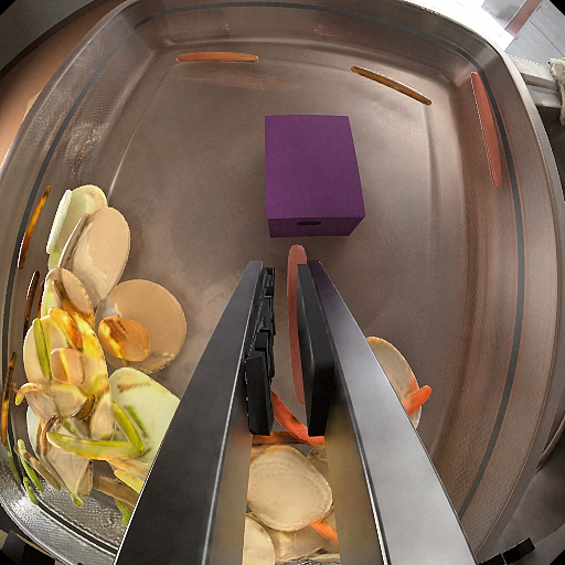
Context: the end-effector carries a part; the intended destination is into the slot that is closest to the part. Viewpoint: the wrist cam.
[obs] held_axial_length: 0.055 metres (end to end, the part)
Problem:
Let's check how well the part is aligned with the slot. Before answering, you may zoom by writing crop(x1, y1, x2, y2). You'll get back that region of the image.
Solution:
crop(230, 160, 350, 280)
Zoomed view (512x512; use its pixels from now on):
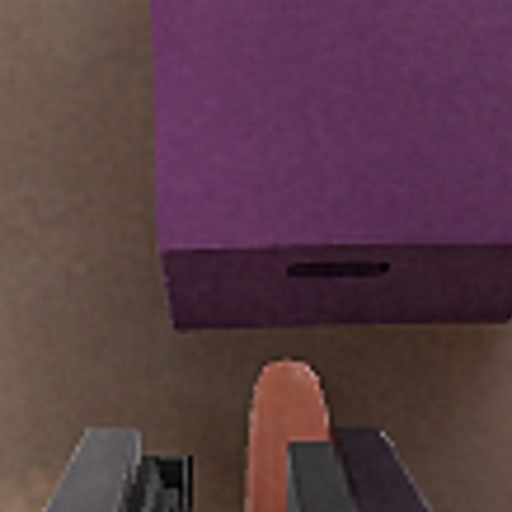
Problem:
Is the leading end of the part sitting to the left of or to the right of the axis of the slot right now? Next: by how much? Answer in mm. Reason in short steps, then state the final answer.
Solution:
Leading end at (285, 361), slot at (337, 269)
Gap along the axis ≈ 7.9 mm
Pushed straight in, it lands at (280, 267)
Its miss has a component of 56.1 px left
Scale that way ≈ 12.29 px/mm
Offset = 56.1 / 12.29 = 4.6 mm
Answer: 4.6 mm left
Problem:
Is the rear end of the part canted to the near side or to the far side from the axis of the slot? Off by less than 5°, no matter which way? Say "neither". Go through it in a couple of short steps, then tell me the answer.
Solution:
If it were straight, the part would be seen about 76° from end-on
It's seen about 77° from end-on
Its rear end leans 77 - 76 = 1° to the far side, so its leading end points to the near side
Answer: neither
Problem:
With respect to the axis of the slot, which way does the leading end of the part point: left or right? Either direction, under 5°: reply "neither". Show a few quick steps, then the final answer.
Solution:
Leading end at (285, 361)
10 mm back along its center line: (293, 486)
If it were straight, that would be at (292, 485)
The difference has a component of 1.1 px right
At about 12.84 px/mm, that's 1.1 / 12.84 = 0.1 mm
Its rear end leans asin(0.1 / 10) = 1° that way, so its leading end points left
Answer: neither
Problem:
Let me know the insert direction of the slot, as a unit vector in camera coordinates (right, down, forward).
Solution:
[-0.04, -0.99, 0.11]
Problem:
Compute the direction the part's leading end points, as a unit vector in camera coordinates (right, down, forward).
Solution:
[-0.05, -0.99, 0.09]
